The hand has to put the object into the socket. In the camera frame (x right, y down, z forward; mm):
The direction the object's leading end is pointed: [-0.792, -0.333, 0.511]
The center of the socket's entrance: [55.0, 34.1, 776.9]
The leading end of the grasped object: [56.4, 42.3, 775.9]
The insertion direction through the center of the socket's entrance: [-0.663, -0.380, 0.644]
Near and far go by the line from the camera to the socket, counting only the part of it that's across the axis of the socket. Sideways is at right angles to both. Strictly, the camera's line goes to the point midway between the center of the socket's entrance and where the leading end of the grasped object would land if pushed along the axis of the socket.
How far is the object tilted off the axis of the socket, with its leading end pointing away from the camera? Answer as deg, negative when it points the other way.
-9

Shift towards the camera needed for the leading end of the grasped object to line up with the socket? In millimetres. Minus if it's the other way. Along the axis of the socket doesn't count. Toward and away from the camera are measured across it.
2.7

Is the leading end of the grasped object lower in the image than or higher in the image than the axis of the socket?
lower

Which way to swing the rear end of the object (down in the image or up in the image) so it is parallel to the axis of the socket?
down
